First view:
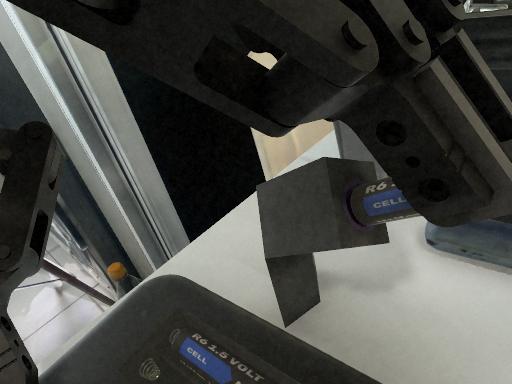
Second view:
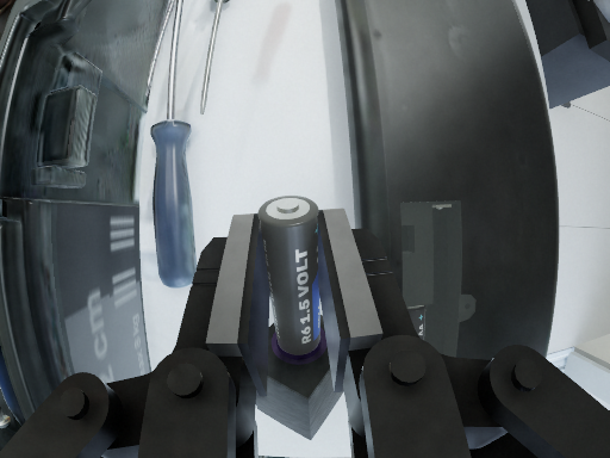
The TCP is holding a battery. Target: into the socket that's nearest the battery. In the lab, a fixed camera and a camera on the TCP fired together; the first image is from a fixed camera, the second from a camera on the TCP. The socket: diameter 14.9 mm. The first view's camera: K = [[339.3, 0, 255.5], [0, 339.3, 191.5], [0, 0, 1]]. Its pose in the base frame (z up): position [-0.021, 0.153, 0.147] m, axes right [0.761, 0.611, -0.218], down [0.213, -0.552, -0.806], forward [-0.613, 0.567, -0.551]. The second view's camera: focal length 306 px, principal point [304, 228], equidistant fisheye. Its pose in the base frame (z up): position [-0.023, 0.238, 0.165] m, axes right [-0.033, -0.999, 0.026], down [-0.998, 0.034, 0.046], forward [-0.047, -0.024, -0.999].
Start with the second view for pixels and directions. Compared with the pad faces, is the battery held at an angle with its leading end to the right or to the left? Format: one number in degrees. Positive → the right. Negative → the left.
0.0
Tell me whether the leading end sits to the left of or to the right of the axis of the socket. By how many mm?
0 mm
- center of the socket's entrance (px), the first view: [361, 204]
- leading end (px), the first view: [363, 205]
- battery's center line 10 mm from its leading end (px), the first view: [388, 199]
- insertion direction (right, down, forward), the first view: [-0.56, 0.23, 0.80]
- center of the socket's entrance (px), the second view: [299, 341]
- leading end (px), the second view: [298, 338]
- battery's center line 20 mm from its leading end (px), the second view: [295, 296]
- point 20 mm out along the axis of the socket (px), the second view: [296, 299]
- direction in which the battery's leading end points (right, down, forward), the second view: [0.04, 0.84, 0.54]
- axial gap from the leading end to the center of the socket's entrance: 0 mm
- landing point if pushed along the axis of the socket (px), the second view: [298, 339]
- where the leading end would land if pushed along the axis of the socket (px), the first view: [362, 206]
